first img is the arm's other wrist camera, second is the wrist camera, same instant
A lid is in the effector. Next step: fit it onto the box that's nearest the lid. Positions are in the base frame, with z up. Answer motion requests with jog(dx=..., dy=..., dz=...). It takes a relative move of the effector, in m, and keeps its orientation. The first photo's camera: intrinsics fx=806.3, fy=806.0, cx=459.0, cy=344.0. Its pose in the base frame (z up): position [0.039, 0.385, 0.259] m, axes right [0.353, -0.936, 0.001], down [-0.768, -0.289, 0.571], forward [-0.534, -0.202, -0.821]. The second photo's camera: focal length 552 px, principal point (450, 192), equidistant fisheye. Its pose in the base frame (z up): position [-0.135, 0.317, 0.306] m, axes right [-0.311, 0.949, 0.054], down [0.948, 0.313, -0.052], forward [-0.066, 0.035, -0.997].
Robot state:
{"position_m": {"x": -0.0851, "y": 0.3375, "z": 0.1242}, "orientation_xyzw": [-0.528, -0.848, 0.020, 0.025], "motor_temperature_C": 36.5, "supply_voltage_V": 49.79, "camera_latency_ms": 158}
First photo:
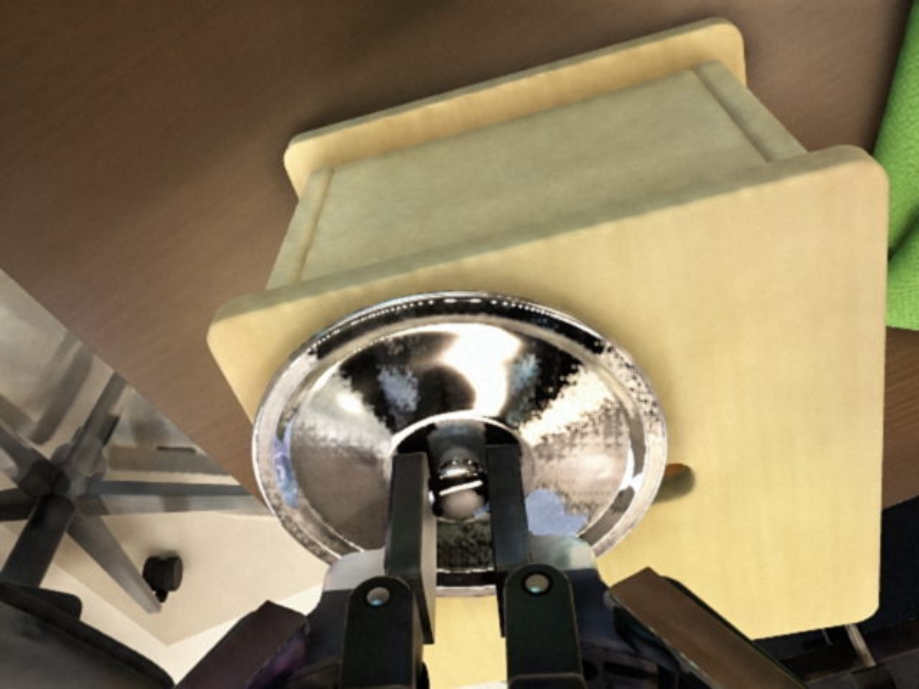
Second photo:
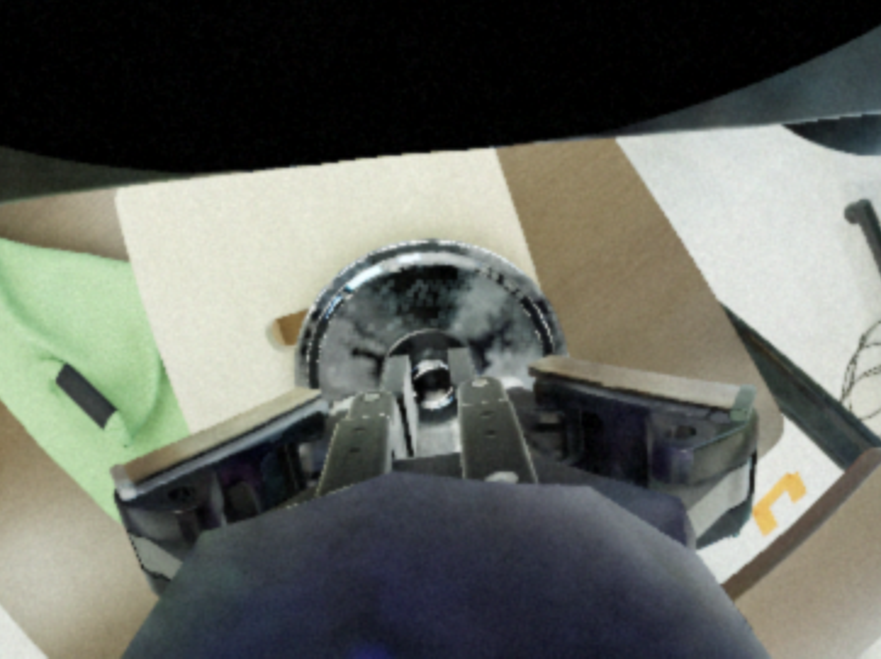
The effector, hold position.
jog(dx=0.0000, dy=0.0000, dz=0.0000)
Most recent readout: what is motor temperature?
36.5 C
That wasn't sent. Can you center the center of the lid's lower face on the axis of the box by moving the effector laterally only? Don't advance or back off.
jog(dx=-0.0060, dy=-0.0375, dz=0.0000)
